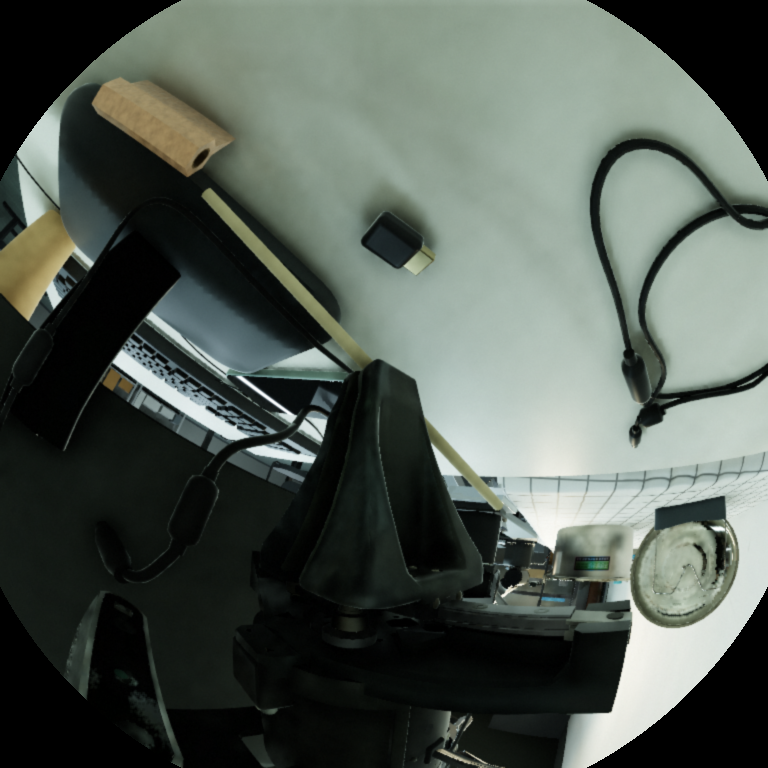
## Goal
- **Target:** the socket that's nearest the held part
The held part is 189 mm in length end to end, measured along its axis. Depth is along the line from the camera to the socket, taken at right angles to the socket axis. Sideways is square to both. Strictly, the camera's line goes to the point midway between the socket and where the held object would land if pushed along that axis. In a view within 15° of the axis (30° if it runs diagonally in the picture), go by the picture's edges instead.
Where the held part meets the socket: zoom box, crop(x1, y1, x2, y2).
crop(130, 110, 280, 260)
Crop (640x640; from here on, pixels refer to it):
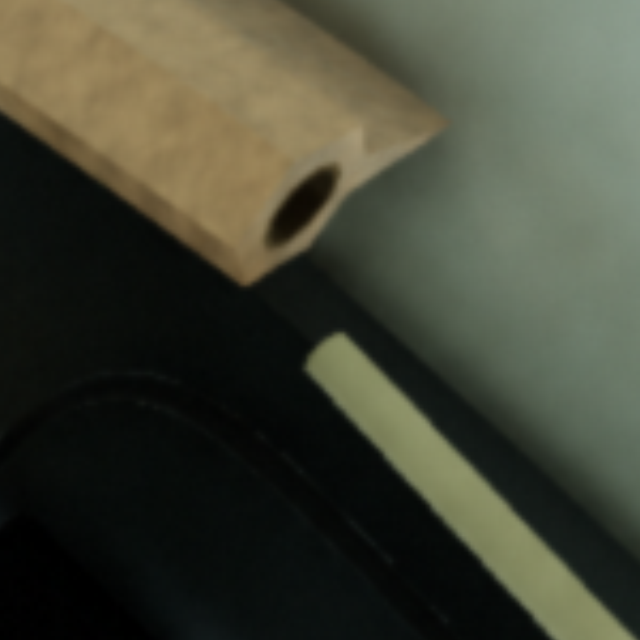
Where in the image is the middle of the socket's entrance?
(302,206)
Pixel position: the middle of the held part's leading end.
(326,353)
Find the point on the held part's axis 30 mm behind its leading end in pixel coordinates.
(543,585)
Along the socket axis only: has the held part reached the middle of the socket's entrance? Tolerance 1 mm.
No
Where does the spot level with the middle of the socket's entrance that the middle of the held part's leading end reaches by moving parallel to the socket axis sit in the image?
(235,284)
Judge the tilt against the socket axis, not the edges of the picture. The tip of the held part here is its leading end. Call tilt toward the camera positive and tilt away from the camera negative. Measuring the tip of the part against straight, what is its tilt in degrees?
-13°
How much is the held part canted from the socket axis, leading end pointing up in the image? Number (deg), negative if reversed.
7
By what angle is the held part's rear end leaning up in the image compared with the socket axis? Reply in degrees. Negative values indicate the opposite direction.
-7
